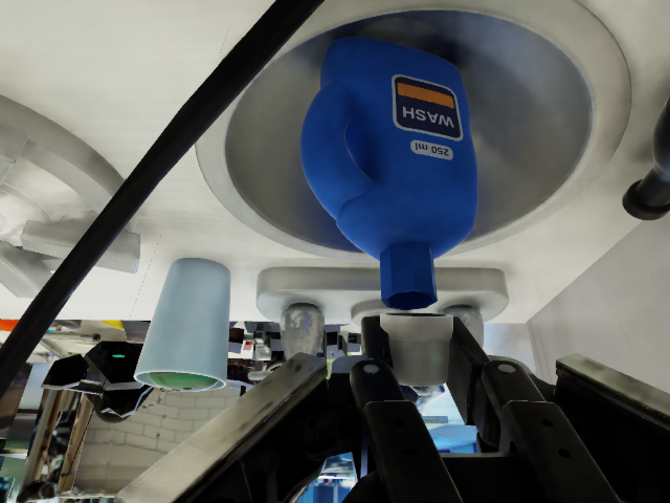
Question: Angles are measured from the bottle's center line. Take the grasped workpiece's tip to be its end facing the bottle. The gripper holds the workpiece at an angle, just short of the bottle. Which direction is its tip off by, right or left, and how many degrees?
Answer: Right, 4 degrees
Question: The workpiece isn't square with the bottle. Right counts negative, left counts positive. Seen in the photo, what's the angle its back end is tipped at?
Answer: 4°
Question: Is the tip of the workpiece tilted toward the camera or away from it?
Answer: toward
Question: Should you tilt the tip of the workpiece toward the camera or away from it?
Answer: away
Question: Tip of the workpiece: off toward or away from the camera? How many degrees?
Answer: Toward, 23°
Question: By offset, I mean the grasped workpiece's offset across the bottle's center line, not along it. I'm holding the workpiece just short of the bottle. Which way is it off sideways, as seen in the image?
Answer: Right.
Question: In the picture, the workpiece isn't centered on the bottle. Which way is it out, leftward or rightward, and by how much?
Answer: Rightward, 2.0 mm
